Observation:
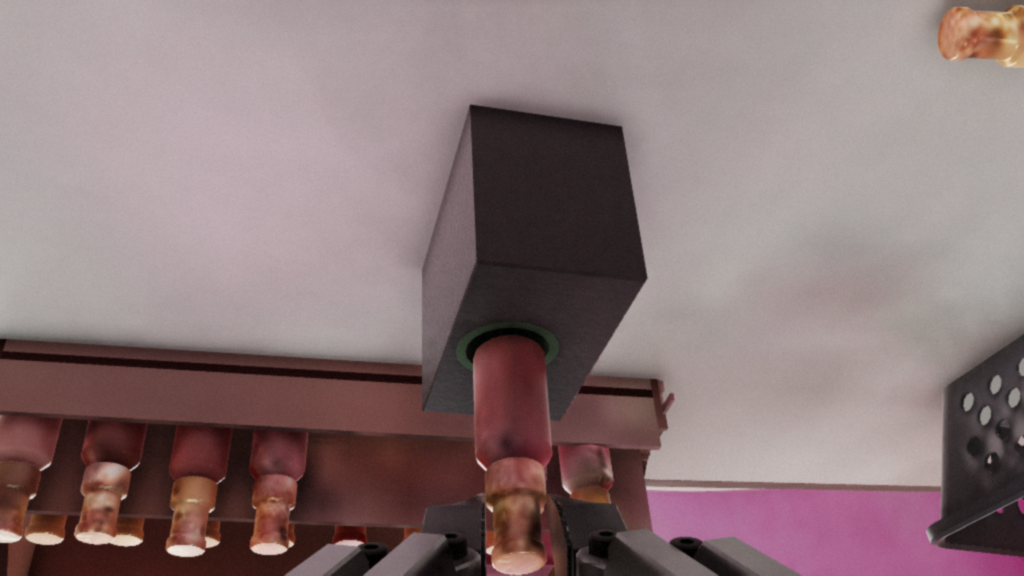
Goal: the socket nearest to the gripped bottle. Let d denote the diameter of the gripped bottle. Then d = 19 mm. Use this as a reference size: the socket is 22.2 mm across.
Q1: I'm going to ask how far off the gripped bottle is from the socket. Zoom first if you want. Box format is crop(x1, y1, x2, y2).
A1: crop(360, 226, 710, 576)
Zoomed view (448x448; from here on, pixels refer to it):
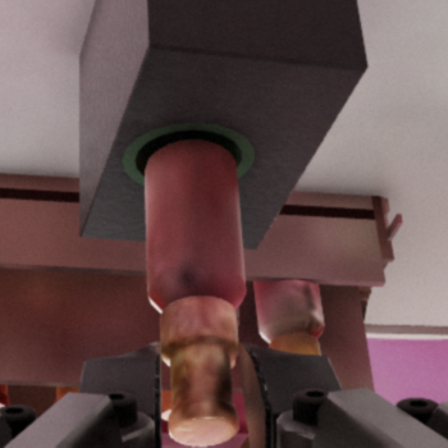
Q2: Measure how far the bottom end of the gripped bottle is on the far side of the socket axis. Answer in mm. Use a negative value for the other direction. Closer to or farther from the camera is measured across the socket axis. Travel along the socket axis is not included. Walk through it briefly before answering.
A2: Leading end at [190, 162], socket at [188, 159]
Gap along the axis ≈ 1.8 mm
Pushed straight in, it lands at [190, 155]
Its miss has a component of 4.2 px nearer to the camera
Scale that way ≈ 2.54 px/mm
Offset = 4.2 / 2.54 = 1.7 mm
Final answer: -1.7
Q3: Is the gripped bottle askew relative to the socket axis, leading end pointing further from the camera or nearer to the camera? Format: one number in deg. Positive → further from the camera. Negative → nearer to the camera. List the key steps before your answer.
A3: If it were straight, the gripped bottle would be seen about 59° from end-on
It's seen about 55° from end-on
Its tail end leans 59 - 55 = 4° nearer to the camera, so its leading end points further from the camera
Final answer: 4
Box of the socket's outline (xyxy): [135, 130, 241, 186]
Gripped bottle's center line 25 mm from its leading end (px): [196, 269]
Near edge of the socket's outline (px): [186, 130]
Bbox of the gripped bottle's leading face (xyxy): [145, 135, 235, 187]
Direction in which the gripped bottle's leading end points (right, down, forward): [-0.05, -0.78, 0.62]
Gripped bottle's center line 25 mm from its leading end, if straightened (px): [197, 272]
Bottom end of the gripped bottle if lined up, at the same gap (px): [189, 166]
